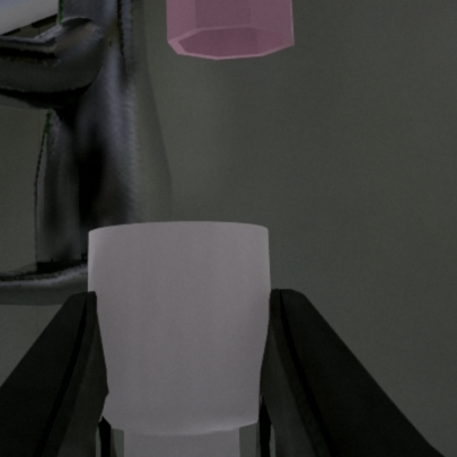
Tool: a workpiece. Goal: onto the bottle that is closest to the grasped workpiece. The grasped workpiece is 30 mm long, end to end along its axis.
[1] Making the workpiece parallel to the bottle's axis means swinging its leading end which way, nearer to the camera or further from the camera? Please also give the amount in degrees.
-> 4° nearer
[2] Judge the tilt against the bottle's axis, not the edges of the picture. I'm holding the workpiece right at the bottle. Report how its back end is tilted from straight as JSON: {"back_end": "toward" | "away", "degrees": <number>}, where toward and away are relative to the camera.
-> {"back_end": "toward", "degrees": 4}
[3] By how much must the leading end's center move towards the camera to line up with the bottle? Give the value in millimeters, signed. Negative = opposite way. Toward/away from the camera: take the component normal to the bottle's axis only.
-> -2.0
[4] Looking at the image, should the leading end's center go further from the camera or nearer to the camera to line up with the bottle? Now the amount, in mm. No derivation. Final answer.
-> 2.0 mm further
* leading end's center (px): [178, 232]
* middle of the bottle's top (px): [232, 43]
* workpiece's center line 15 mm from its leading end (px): [180, 351]
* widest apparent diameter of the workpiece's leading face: 179 px
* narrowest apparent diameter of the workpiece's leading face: 19 px
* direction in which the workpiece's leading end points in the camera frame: [-0.02, -0.96, 0.28]
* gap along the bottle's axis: 26.3 mm
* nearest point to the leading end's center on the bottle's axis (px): [241, 230]
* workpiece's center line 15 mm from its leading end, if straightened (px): [182, 350]
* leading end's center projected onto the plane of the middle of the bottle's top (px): [173, 41]
